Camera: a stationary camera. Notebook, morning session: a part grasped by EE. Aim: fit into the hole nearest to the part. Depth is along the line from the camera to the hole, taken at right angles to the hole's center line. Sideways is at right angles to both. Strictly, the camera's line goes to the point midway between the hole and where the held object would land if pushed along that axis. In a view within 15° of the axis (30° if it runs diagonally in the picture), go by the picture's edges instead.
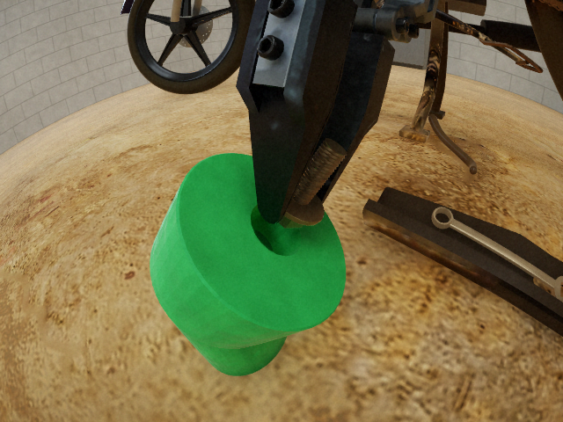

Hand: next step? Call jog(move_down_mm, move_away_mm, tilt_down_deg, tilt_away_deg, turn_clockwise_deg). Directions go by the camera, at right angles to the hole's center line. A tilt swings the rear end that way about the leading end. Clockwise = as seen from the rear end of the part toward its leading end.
jog(1.7, 0.6, 9, 1, 0)
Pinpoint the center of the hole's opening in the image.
(277, 228)
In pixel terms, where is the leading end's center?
(285, 214)
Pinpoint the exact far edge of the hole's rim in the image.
(290, 215)
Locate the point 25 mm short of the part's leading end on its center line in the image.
(330, 153)
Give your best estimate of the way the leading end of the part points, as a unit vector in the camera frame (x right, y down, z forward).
[-0.48, 0.65, 0.59]
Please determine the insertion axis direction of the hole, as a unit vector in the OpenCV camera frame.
[-0.59, 0.55, 0.59]
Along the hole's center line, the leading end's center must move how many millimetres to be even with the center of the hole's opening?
6.6 mm
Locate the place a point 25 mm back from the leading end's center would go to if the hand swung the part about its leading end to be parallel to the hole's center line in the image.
(341, 163)
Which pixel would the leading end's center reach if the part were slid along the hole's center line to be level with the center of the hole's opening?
(273, 225)
